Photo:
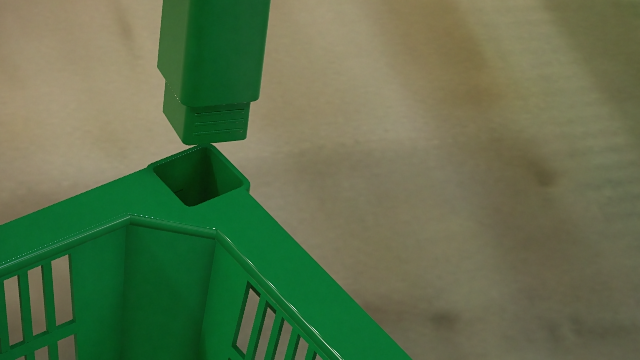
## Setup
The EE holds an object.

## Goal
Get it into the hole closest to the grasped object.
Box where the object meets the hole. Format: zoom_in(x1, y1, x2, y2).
zoom_in(90, 0, 410, 320)
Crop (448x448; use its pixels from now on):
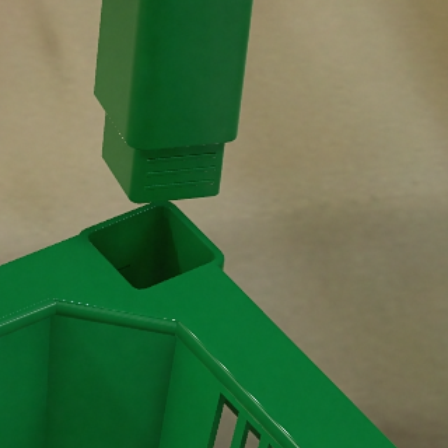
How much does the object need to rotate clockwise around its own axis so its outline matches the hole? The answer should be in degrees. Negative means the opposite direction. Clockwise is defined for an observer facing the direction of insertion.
-15
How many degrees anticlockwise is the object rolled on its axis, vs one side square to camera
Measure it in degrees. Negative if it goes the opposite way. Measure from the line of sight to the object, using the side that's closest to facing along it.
+22
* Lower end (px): [161, 176]
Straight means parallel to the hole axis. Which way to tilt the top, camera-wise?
Toward the camera.
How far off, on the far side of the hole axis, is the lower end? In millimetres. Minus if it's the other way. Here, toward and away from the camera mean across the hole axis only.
+4.1
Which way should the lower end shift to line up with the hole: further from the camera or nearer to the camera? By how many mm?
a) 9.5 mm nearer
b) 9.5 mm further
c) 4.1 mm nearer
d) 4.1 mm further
c
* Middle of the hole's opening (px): [151, 246]
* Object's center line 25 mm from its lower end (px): [175, 42]
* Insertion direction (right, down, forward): [-0.09, 0.75, 0.66]
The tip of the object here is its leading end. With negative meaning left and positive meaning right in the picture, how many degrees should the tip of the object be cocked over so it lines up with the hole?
2°
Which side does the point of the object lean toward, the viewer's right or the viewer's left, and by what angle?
The viewer's left, 2°
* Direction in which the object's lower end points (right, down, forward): [-0.12, 0.85, 0.52]
